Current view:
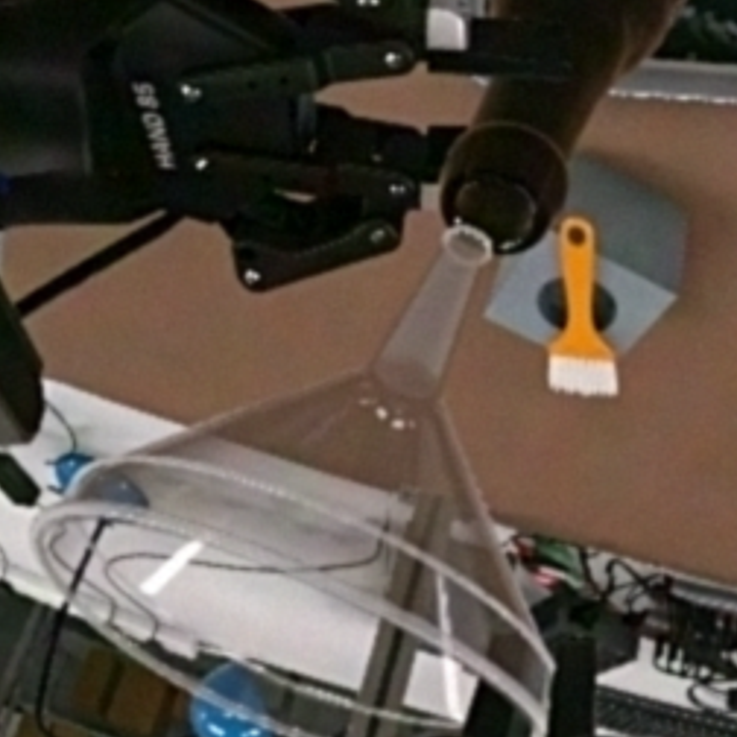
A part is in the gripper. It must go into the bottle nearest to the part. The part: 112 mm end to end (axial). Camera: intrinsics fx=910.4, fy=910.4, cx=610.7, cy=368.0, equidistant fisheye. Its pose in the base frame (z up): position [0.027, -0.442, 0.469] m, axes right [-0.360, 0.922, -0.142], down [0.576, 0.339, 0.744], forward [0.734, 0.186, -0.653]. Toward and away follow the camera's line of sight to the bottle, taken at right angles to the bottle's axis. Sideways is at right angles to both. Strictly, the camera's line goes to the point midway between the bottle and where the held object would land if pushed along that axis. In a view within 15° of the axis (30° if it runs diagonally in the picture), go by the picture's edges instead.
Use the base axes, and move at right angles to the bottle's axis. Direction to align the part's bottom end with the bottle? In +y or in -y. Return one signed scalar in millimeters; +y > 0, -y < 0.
3.1

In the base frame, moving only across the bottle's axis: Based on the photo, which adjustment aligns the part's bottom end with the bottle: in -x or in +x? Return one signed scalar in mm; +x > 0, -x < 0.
-0.7

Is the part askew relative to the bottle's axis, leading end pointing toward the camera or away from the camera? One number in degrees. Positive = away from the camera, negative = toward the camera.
-2

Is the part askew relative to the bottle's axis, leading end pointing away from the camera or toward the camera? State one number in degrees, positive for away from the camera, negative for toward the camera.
-2

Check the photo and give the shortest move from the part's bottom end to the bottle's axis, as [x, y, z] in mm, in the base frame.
[-0.7, 3.1, 0.0]

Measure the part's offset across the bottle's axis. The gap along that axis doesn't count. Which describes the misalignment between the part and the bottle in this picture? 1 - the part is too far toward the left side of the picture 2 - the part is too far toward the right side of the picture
1

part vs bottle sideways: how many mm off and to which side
3.1 mm, left

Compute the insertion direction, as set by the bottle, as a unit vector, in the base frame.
[0.00, 0.00, -1.00]
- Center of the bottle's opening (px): [493, 213]
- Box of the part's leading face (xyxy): [444, 224, 492, 263]
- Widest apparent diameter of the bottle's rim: 80 px
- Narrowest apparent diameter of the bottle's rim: 60 px
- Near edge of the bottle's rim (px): [504, 184]
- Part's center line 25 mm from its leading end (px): [433, 317]
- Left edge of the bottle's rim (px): [455, 199]
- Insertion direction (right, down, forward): [0.14, -0.74, 0.65]
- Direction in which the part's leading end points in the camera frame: [0.21, -0.74, 0.64]
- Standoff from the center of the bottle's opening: 12.7 mm
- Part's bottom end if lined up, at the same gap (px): [481, 246]
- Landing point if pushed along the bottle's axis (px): [481, 211]
